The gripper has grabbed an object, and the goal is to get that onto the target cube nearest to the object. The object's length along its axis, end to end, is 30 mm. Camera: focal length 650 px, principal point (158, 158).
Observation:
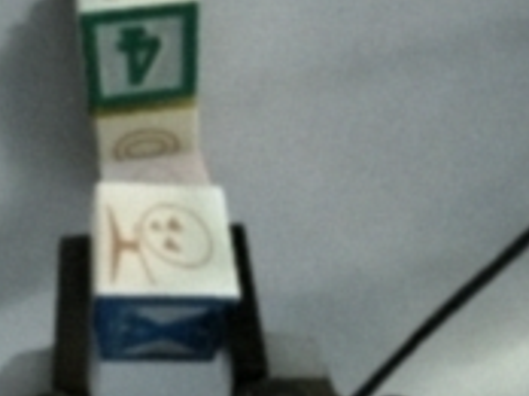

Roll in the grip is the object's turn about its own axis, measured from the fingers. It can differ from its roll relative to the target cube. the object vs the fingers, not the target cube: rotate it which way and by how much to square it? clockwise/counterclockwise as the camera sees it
counterclockwise, 9°

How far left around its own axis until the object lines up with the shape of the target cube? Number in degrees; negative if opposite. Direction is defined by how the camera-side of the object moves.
+8

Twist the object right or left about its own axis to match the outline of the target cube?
Left
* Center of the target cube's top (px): (147, 134)
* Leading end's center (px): (152, 220)
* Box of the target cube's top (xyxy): [92, 105, 199, 162]
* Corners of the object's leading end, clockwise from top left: (95, 179), (223, 184), (201, 256), (89, 253)
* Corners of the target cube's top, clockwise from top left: (92, 119), (199, 105), (198, 148), (97, 162)
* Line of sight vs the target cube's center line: 41 degrees
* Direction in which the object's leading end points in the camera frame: [-0.06, -0.73, 0.68]
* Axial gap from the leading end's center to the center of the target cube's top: 32.6 mm
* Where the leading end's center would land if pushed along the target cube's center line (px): (133, 136)
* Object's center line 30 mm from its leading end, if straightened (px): (175, 323)
